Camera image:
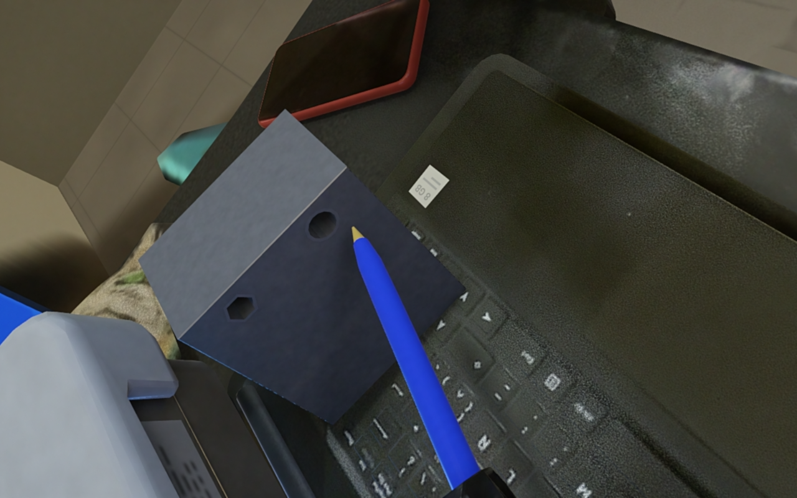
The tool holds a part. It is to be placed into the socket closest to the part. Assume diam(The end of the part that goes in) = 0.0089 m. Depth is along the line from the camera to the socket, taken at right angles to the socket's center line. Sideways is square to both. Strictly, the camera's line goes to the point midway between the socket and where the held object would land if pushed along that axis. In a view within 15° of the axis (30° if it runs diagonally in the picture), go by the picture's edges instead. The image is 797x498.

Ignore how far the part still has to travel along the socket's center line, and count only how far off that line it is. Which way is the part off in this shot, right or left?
It's off to the right.
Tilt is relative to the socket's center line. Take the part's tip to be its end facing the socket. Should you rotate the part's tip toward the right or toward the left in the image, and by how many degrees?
Toward the left, 12.6°
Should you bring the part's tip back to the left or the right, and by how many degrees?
The left, 12.6°
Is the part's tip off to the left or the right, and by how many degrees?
The right, 12.6°
